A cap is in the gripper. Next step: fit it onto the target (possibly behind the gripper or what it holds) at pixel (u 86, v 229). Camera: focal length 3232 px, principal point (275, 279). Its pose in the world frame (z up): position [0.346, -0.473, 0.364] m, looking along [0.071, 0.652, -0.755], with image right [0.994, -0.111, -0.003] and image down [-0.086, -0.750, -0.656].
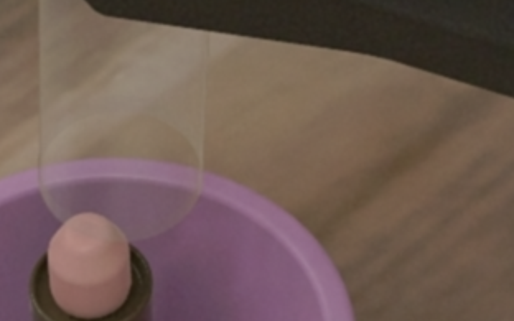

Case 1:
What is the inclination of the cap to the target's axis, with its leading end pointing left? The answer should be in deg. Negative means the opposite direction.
3

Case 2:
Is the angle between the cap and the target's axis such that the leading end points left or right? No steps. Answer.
left

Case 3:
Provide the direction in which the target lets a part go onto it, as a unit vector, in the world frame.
[0.00, 0.00, -1.00]

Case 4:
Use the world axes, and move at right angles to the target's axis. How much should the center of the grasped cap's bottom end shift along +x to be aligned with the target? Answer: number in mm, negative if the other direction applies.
-4.3

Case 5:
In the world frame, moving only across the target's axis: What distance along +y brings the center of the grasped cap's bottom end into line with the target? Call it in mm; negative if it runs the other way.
4.0

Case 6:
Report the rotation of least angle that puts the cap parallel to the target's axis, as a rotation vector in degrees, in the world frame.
[-1, -3, 0]

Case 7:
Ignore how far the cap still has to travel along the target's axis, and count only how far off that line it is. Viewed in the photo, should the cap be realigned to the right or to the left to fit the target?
Left

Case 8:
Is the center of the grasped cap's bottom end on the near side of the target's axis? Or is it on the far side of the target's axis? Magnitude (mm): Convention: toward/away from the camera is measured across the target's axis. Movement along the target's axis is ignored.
3.9 mm to the near side

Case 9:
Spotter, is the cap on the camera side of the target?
Yes

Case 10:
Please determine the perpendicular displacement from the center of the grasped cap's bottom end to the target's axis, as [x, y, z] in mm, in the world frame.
[-4.3, 4.0, 0.0]
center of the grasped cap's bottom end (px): (120, 175)
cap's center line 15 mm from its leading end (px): (123, 87)
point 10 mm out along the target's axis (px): (82, 172)
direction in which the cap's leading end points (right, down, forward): [-0.05, 0.64, 0.77]
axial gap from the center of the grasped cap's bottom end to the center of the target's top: 13.2 mm
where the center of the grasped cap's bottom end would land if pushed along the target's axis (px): (125, 251)
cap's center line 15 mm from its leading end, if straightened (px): (115, 85)
